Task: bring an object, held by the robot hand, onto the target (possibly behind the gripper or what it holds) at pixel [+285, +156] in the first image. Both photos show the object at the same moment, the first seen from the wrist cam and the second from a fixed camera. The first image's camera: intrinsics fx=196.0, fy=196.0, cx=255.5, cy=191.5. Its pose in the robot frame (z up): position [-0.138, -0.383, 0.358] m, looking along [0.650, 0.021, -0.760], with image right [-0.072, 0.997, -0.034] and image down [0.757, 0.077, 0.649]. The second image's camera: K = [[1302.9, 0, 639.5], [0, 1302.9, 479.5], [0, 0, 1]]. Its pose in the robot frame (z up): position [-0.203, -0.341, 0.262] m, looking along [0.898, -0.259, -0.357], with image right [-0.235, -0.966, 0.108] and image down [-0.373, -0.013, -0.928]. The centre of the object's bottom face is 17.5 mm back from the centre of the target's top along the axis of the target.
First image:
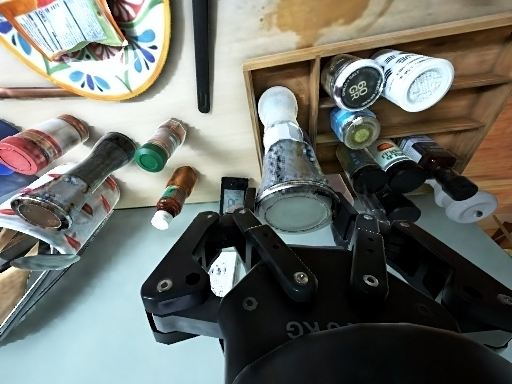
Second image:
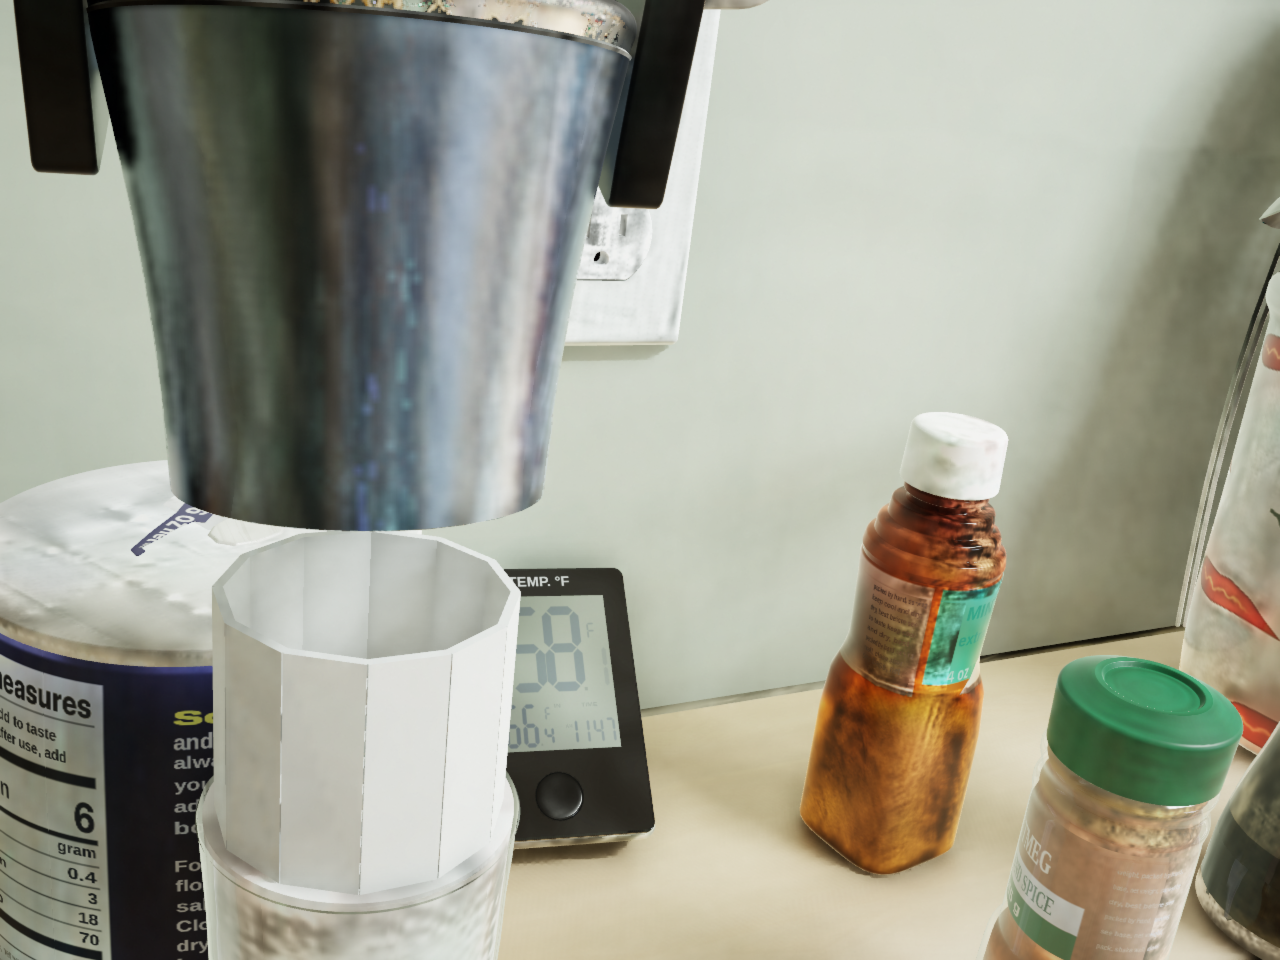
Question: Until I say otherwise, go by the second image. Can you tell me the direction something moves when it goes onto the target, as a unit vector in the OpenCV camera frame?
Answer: [-0.11, 0.93, 0.36]

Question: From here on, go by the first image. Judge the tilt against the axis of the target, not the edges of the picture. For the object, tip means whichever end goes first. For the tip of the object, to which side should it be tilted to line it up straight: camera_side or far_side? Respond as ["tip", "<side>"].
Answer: ["tip", "far_side"]

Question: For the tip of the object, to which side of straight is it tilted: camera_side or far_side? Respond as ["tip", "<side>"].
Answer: ["tip", "camera_side"]

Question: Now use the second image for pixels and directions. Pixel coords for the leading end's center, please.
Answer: [362, 484]

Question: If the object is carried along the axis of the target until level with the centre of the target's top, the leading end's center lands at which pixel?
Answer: [358, 604]

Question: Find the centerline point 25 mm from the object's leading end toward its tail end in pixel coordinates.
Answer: [365, 292]

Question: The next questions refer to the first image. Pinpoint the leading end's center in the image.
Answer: [289, 161]

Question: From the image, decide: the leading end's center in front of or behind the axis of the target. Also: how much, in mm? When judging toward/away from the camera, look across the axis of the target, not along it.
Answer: 3.7 mm in front

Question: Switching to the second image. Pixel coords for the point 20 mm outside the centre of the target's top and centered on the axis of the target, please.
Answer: [375, 454]

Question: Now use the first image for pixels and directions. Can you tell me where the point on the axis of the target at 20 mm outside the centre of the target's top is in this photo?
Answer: [287, 166]

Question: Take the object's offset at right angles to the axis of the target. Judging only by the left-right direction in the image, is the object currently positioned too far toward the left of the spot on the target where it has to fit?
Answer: No

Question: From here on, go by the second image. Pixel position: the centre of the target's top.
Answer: [370, 589]

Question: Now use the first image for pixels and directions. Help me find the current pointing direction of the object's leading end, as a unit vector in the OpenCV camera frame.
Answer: [0.04, -0.76, 0.65]

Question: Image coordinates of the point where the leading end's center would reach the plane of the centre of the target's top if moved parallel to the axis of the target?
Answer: [287, 152]

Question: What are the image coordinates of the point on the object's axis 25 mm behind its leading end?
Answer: [291, 180]
